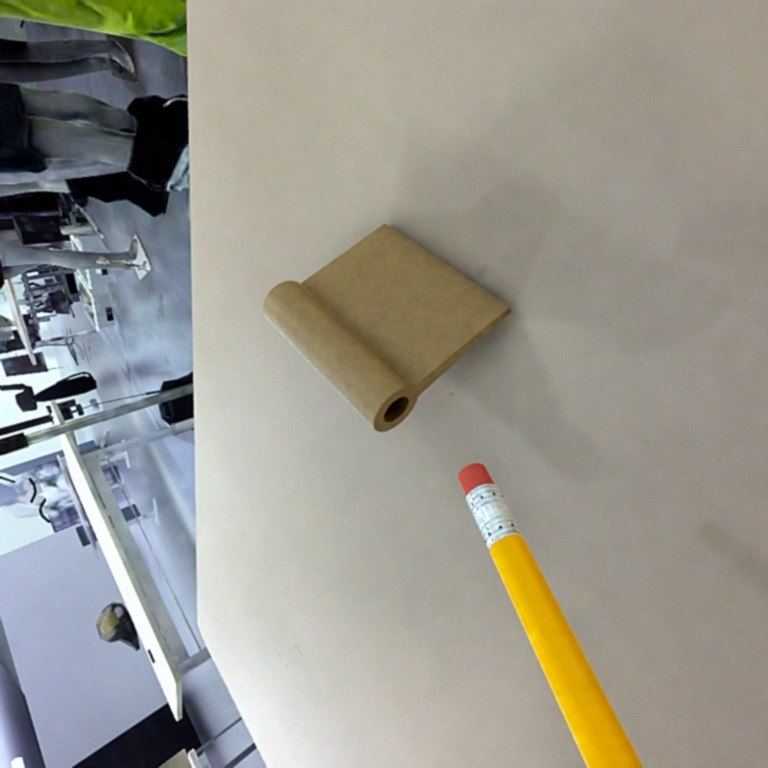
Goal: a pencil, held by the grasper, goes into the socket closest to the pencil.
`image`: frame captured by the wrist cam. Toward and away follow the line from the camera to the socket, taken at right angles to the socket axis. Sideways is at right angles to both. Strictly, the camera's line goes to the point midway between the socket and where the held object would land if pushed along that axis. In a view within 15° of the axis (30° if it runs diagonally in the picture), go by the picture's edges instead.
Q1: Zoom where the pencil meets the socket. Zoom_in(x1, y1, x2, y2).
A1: zoom_in(300, 310, 600, 610)
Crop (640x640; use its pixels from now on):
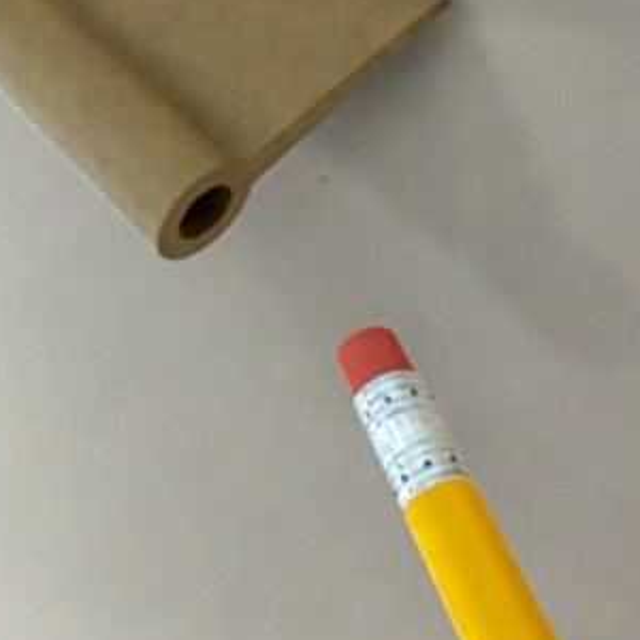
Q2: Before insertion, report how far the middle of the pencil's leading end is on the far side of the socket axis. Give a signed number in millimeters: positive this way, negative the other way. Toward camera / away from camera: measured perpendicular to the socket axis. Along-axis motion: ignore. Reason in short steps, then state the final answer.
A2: Leading end at (364, 344), socket at (205, 212)
Gap along the axis ≈ 28.7 mm
Pushed straight in, it lands at (190, 179)
Its miss has a component of 33.7 px closer to the camera
Scale that way ≈ 3.81 px/mm
Offset = 33.7 / 3.81 = 8.8 mm
So: -8.8
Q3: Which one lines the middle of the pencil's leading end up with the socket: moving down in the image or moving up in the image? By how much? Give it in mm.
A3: 1.7 mm down
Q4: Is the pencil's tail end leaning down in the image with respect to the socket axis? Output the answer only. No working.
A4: yes
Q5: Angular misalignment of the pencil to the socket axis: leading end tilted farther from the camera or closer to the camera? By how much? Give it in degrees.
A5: 18° farther
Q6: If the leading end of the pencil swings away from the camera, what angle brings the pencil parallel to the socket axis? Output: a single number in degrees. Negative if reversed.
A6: -18
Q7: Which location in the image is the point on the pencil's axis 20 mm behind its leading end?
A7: (448, 516)
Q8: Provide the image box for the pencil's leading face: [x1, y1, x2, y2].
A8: [335, 323, 394, 364]
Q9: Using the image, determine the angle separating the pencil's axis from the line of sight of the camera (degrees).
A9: 58
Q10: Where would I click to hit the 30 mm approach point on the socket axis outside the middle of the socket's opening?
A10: (378, 378)
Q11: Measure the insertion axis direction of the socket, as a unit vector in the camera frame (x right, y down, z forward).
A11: [-0.63, -0.59, 0.50]
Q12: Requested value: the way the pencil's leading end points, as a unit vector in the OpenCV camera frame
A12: [-0.25, -0.65, 0.72]
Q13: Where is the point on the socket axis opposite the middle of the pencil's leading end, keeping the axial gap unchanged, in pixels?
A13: (370, 371)
